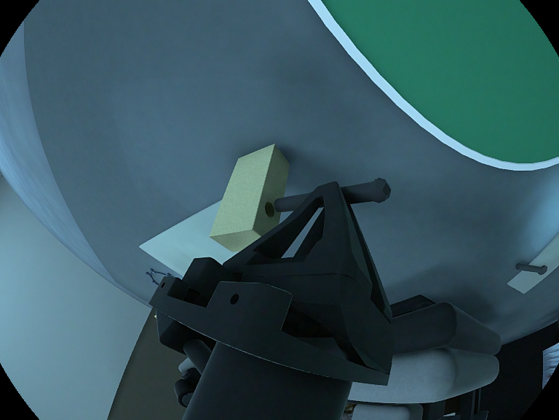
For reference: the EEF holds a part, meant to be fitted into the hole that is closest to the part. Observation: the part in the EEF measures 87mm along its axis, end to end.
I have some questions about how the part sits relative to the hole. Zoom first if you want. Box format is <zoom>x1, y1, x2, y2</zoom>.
<zoom>240, 150, 340, 250</zoom>
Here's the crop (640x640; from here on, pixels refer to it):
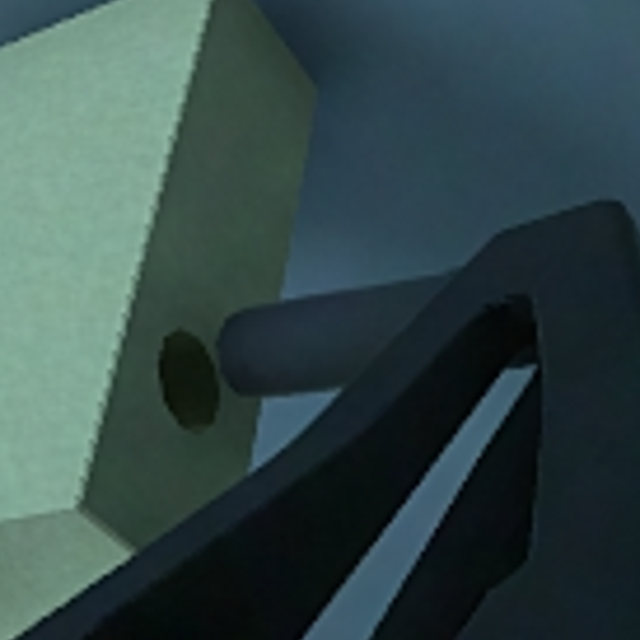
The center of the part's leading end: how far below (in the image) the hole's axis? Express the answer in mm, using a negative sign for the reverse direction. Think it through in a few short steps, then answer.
Leading end at (250, 353), hole at (189, 381)
Gap along the axis ≈ 8.0 mm
Pushed straight in, it lands at (195, 366)
Its miss has a component of 13.3 px up in the image
Scale that way ≈ 8.21 px/mm
Offset = 13.3 / 8.21 = 1.6 mm
Answer: -1.6
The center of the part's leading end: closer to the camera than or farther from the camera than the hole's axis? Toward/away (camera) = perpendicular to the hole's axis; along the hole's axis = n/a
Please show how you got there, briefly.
Leading end at (250, 353), hole at (189, 381)
Gap along the axis ≈ 8.0 mm
Pushed straight in, it lands at (195, 366)
Its miss has a component of 9.0 px farther from the camera
Scale that way ≈ 4.4 px/mm
Offset = 9.0 / 4.4 = 2.0 mm
Answer: farther
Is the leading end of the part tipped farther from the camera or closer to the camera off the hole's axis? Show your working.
If it were straight, the part would be seen about 60° from end-on
It's seen about 43° from end-on
Its tail end leans 60 - 43 = 17° closer to the camera, so its leading end points farther from the camera
Answer: farther
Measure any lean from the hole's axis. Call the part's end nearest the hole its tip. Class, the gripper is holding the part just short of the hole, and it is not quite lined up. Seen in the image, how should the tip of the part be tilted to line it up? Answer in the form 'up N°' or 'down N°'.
down 3°
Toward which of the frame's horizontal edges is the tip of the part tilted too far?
Toward the top edge
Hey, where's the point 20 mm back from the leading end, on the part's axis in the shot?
(374, 334)
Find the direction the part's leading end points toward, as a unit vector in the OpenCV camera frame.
[-0.68, 0.09, 0.73]
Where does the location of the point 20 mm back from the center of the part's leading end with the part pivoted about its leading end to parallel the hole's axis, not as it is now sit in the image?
(400, 319)
